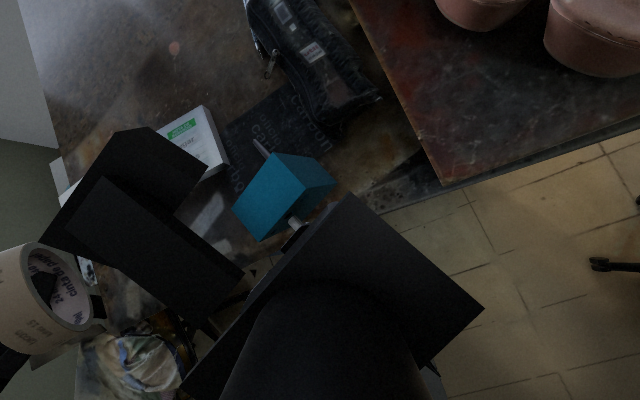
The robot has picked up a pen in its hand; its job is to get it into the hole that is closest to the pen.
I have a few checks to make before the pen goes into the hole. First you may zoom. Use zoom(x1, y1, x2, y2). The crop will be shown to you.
zoom(230, 160, 330, 260)
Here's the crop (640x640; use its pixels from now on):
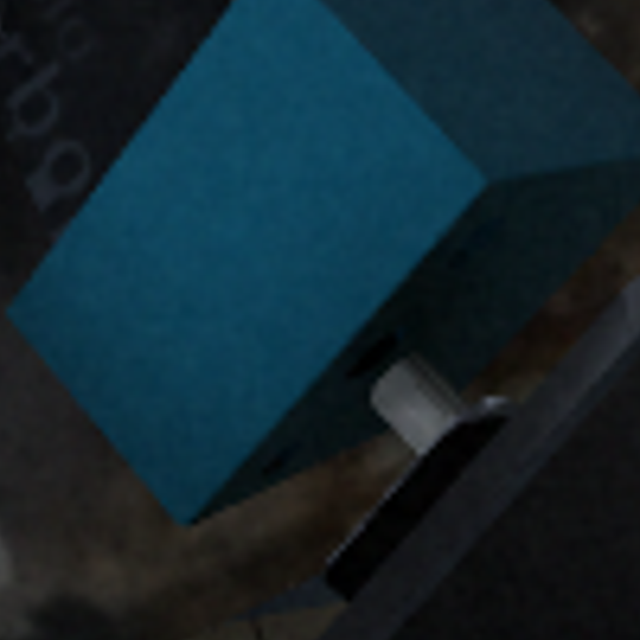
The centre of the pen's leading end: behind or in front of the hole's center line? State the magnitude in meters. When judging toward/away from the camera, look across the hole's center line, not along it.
Can't tell exactly from this view: somewhere between 0.0080 m in front and 0.0100 m behind. I'd look again from closer, or from another side.
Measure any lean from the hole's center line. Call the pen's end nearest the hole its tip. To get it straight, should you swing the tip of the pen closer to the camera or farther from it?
closer
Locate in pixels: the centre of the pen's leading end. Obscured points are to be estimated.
(398, 380)
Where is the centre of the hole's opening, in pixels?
(376, 354)
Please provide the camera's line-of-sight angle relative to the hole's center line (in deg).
77
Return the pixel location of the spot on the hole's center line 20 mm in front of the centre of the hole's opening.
(468, 459)
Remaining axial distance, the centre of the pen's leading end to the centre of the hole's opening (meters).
0.0049 m
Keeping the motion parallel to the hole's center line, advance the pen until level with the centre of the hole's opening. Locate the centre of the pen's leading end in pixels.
(376, 354)
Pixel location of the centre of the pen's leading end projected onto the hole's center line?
(398, 379)
